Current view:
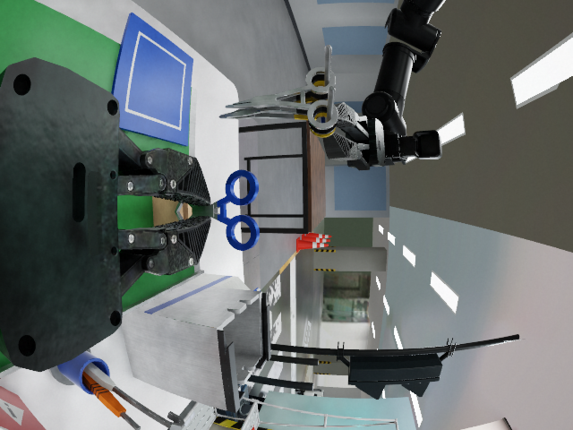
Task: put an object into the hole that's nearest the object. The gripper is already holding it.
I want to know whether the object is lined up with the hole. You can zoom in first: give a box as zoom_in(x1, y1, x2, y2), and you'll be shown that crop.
zoom_in(130, 150, 260, 280)
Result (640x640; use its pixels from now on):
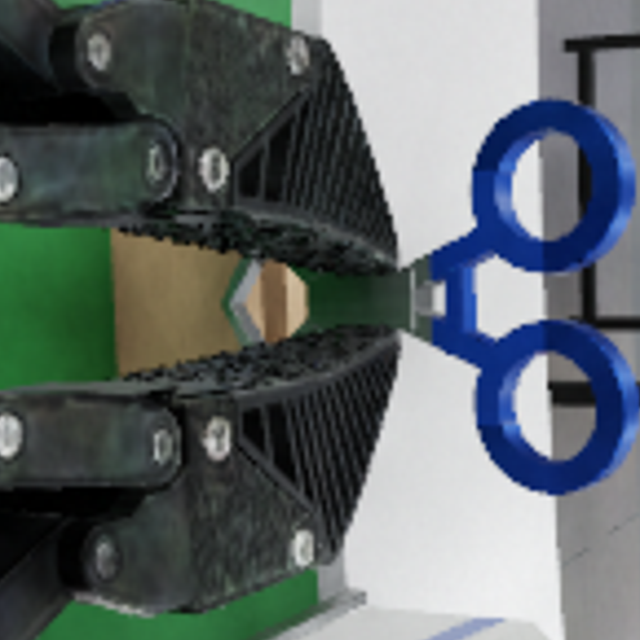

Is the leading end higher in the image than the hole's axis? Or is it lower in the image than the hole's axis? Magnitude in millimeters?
2.4 mm lower

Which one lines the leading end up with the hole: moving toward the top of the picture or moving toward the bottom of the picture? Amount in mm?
2.4 mm up

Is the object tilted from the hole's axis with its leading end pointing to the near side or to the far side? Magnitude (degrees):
6° to the far side

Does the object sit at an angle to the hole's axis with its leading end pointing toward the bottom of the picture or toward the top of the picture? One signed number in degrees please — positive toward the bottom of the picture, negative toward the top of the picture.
0

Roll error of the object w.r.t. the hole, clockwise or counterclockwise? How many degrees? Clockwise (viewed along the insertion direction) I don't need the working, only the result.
3° clockwise

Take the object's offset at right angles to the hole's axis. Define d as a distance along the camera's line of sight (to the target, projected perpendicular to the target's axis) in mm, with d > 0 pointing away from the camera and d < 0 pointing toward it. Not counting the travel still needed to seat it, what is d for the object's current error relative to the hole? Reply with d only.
-18.6

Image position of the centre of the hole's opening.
(274, 289)

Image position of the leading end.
(228, 303)

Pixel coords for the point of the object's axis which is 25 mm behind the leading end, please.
(331, 301)

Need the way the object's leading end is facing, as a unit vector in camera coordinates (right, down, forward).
[-0.94, 0.01, 0.33]

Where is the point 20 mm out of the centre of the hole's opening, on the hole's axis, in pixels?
(359, 287)

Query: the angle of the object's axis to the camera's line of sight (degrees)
46

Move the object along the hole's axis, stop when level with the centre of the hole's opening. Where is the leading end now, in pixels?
(216, 303)

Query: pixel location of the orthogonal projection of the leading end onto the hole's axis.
(285, 289)
